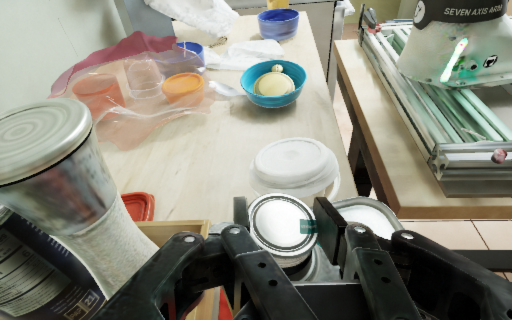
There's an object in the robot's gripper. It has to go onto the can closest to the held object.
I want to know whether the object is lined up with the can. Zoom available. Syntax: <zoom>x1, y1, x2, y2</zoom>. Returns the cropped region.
<zoom>230, 190, 340, 300</zoom>
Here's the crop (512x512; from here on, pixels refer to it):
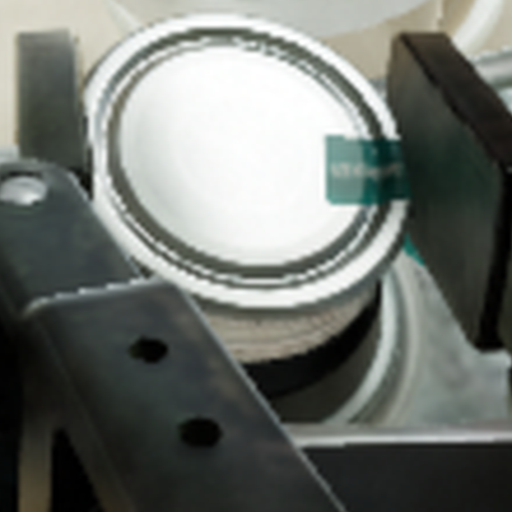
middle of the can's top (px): [237, 259]
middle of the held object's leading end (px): [222, 204]
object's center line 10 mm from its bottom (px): [238, 161]
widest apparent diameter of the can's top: 294 px
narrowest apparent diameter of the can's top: 263 px
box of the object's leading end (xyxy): [56, 68, 385, 366]
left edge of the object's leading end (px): [56, 188]
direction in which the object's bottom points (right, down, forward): [-0.14, 0.71, 0.69]
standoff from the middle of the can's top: 9.5 mm
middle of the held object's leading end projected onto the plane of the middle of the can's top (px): [224, 243]
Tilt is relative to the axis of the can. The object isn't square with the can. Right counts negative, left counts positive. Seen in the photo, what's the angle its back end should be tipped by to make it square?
12°
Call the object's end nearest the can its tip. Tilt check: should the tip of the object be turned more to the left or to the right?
right
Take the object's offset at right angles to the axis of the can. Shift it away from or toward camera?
Toward
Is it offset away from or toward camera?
Away
